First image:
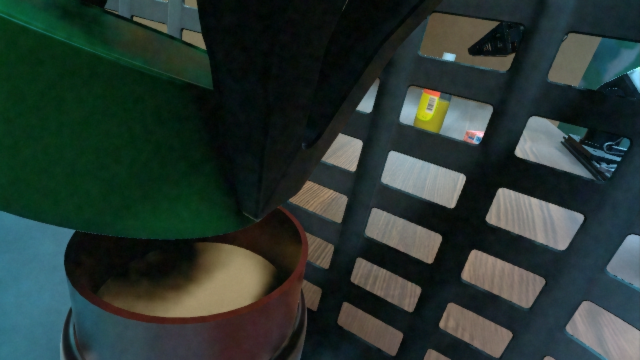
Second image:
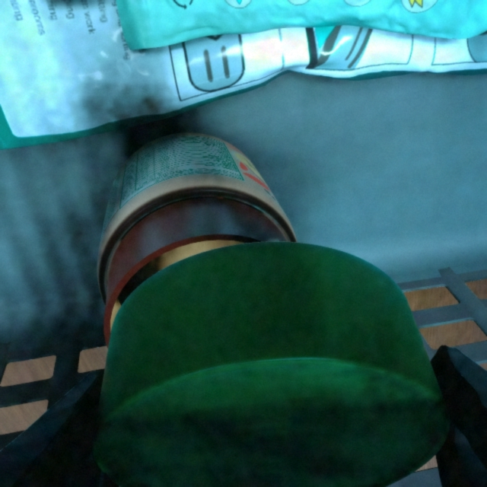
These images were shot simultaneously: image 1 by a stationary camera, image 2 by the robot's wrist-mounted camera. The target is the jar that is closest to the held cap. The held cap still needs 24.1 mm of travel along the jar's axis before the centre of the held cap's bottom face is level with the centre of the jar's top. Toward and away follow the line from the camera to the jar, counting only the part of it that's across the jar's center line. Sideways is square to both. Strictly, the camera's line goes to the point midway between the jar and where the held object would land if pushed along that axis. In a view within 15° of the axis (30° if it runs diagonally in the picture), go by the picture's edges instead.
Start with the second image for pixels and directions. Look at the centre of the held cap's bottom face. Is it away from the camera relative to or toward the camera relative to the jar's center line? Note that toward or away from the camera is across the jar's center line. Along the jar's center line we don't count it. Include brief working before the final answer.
The second image: leading end at (262, 348), jar at (212, 325)
The first image: leading end at (132, 150), jar at (200, 234)
Let g be the gap along the axis, d the offset away from the second image's camera, and s the offset to the right in the second image
s ≈ 10.6 mm
In the second image it looks 7.4 mm out along the axis: 0.66 g + 0.75 d - 0.05 s = 7.4
In the first image it looks -14.9 mm across the axis (right is positive): 0.65 d - 0.76 s = -14.9
Solving: g = 24.0 mm, d = -10.5 mm
So: Toward

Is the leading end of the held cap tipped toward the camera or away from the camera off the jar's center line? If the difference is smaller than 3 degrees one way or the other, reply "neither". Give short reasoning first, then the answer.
Leading end at (262, 348)
20 mm back along its center line: (270, 435)
If it were straight, that would be at (285, 421)
The difference has a component of 12.3 px away from the camera
At about 3.27 px/mm, that's 12.3 / 3.27 = 3.8 mm
Its tail end leans asin(3.8 / 20) = 11° that way, so its leading end points toward the camera
So: Toward

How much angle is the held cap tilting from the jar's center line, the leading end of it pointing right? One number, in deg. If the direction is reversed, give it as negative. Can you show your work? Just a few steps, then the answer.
Leading end at (262, 348)
20 mm back along its center line: (270, 435)
If it were straight, that would be at (285, 421)
The difference has a component of 17.6 px left
At about 5.19 px/mm, that's 17.6 / 5.19 = 3.4 mm
Its tail end leans asin(3.4 / 20) = 10° that way, so its leading end points right
So: +10
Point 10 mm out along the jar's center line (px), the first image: (201, 202)
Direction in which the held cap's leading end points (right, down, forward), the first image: [-0.40, 0.87, 0.29]
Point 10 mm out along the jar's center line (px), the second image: (217, 350)
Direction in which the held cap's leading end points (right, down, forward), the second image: [-0.05, -0.68, 0.73]
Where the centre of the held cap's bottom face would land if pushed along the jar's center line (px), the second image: (242, 287)
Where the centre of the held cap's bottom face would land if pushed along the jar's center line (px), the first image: (137, 239)

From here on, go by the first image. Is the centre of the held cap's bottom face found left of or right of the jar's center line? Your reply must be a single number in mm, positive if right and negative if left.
-14.9

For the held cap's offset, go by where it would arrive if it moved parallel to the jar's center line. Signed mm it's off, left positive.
14.9 mm
